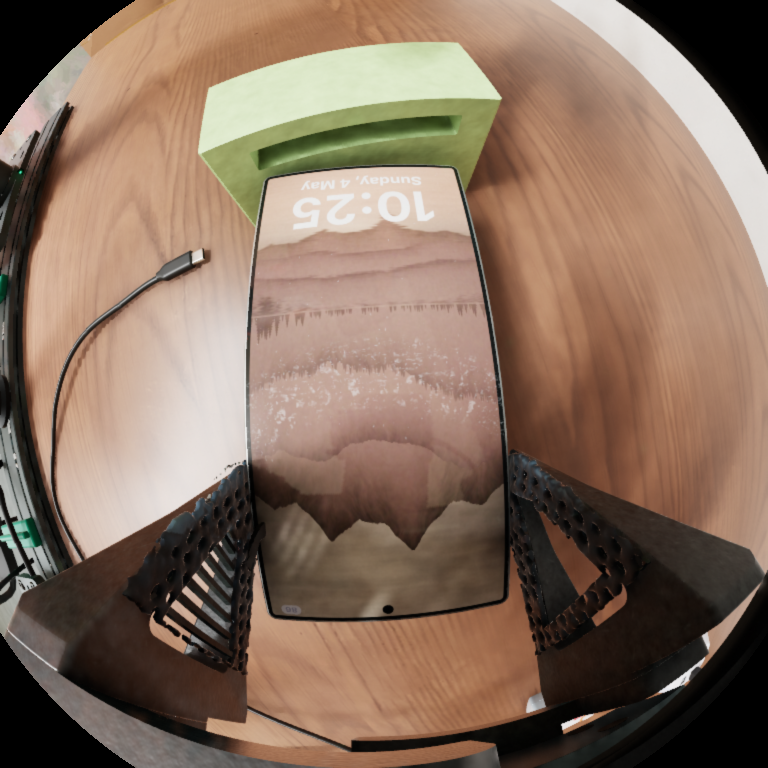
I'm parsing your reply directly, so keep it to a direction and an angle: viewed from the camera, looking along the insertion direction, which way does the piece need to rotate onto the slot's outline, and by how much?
counterclockwise 2°
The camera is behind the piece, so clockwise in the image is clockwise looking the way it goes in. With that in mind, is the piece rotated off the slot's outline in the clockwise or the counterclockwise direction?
It's rotated off in the clockwise direction.
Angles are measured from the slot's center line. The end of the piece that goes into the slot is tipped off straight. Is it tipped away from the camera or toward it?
away
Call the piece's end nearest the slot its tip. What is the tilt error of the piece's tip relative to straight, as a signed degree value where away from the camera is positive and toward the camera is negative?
+8°
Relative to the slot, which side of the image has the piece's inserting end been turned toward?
Right
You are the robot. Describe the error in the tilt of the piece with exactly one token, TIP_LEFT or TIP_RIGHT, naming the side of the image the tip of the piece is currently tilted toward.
TIP_RIGHT
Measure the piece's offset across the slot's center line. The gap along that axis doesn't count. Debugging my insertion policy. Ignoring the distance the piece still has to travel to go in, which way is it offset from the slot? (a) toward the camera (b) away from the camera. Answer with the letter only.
b
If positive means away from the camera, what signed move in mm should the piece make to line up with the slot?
-14 mm
